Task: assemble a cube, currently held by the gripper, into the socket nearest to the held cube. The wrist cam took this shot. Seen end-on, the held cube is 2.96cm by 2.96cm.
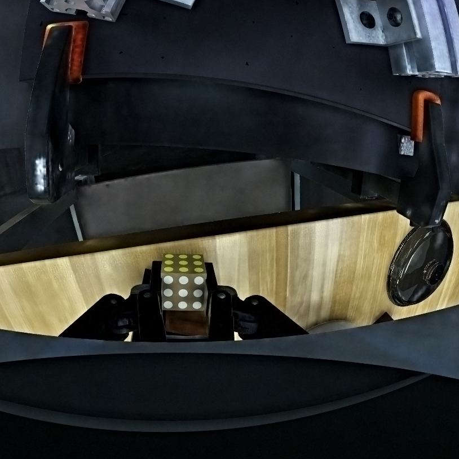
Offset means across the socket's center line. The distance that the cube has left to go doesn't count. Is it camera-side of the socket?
No.
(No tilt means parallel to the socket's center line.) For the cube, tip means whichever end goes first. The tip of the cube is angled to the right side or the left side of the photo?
It is angled to the right side.
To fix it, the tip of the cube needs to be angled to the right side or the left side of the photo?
It needs to be angled to the left side.
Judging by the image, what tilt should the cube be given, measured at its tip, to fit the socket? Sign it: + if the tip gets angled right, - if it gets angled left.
-13°
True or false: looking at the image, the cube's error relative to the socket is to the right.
False
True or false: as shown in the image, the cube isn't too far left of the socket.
False
